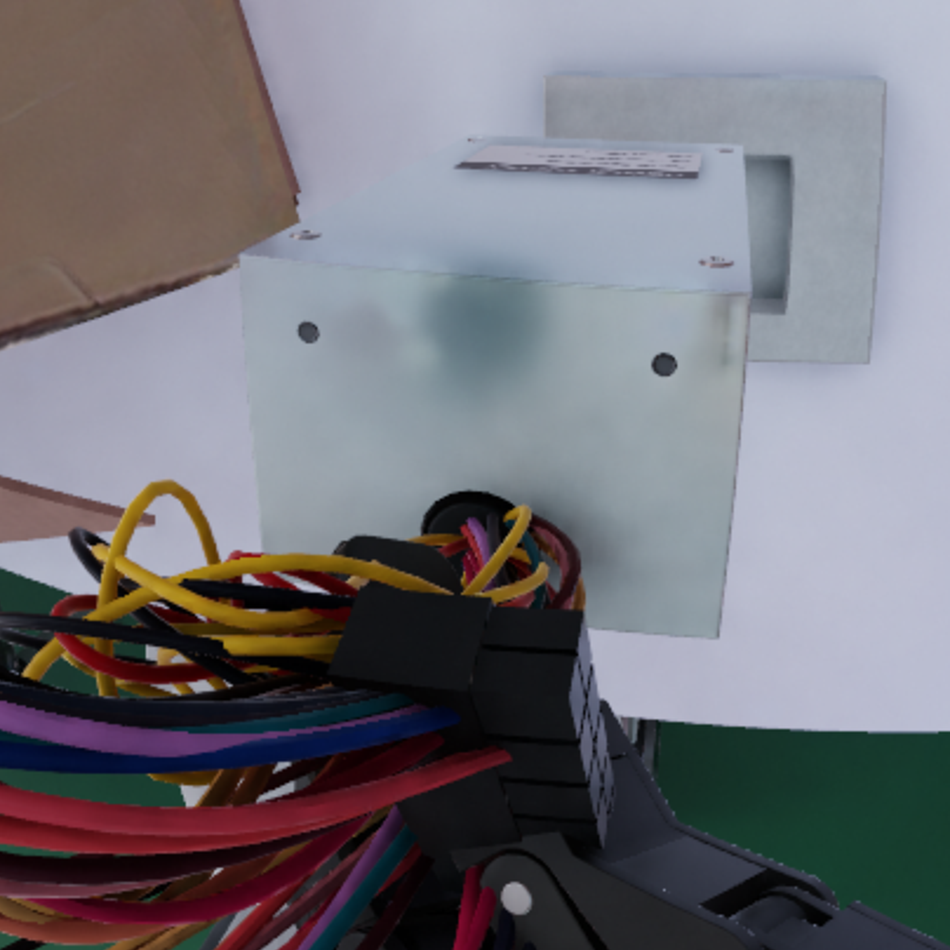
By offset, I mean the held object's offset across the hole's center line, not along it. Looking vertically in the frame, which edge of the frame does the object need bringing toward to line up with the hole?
The bottom edge

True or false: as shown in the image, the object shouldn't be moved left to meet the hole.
True

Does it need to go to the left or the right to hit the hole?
right

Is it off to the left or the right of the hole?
left
